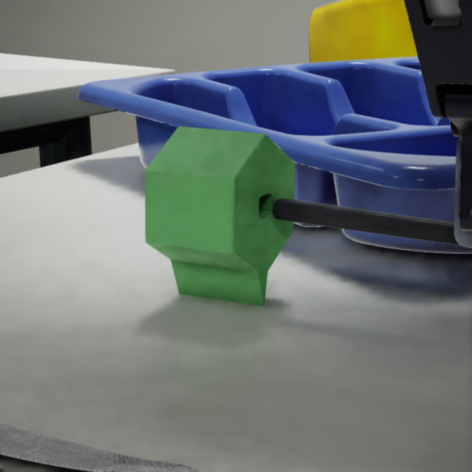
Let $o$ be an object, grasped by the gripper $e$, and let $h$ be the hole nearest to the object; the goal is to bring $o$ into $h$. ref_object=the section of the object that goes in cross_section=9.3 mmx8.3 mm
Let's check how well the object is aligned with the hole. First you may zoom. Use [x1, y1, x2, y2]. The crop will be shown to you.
[220, 110, 360, 250]
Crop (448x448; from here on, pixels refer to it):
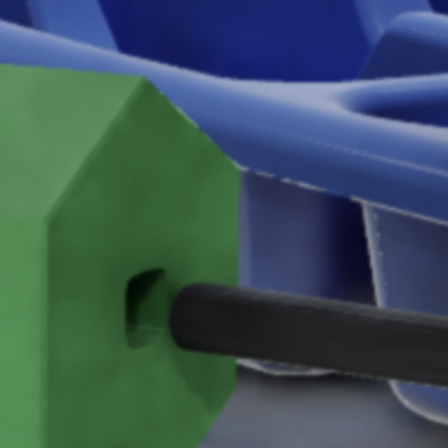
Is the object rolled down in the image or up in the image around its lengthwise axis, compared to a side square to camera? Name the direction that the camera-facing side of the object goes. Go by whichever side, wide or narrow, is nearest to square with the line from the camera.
down
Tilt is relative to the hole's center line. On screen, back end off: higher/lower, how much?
Lower, 2°
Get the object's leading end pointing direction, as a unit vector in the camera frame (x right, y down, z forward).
[-0.87, -0.15, 0.47]
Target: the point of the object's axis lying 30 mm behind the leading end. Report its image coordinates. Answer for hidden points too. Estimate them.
(406, 348)
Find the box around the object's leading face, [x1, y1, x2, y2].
[162, 282, 198, 344]
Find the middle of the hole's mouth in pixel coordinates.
(146, 308)
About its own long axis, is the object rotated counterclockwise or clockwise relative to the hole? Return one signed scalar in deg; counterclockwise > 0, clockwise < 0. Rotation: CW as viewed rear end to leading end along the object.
-6
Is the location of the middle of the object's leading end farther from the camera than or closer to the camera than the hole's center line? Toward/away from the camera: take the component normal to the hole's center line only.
farther
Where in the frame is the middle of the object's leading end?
(180, 313)
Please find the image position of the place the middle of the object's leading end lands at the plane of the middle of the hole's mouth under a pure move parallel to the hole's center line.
(165, 311)
